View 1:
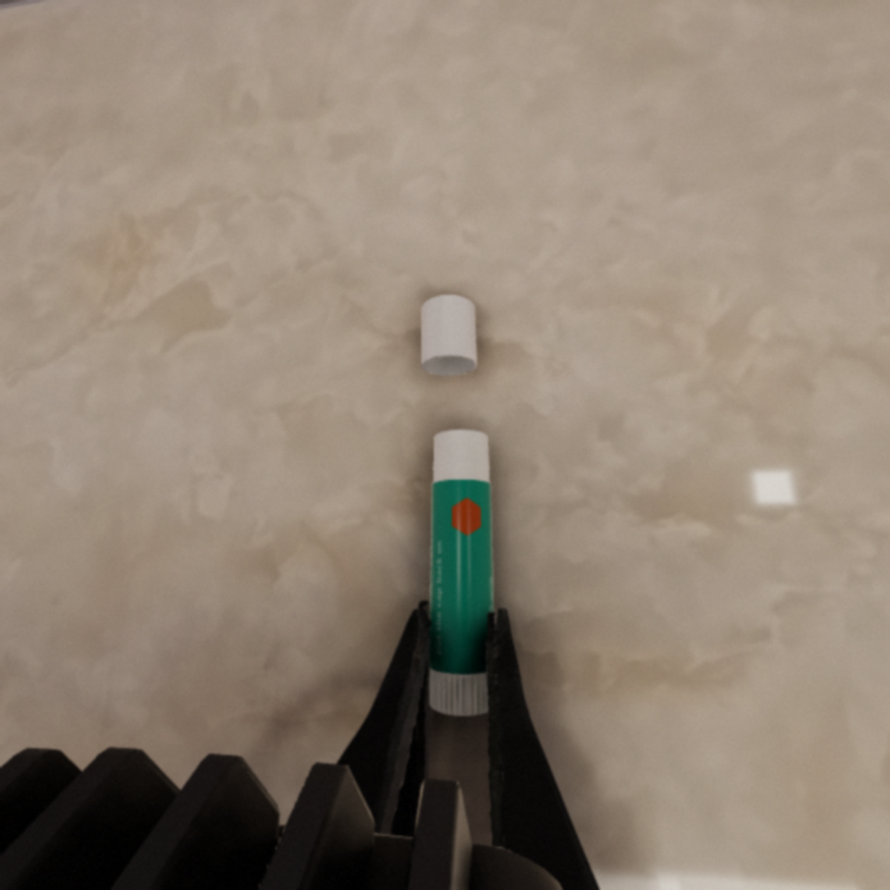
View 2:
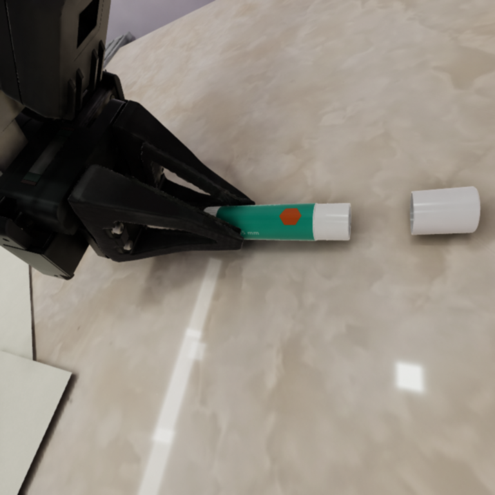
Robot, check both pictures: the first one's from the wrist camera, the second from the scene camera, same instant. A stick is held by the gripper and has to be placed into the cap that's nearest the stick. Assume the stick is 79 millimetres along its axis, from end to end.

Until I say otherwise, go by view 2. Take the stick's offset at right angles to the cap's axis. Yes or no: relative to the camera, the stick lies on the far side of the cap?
No
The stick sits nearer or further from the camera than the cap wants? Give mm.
Nearer, 3.4 mm.
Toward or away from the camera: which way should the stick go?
Away from the camera
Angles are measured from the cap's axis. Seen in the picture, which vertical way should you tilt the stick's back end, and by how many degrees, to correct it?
Down, 2.7°
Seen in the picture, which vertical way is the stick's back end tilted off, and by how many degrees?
Up, 2.7°
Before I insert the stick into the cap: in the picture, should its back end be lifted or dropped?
Dropped
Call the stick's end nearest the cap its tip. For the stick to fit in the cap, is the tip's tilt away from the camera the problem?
Yes
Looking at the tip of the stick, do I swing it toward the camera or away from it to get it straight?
Toward
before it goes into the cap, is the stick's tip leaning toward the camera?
no
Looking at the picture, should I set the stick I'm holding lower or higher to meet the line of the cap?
higher
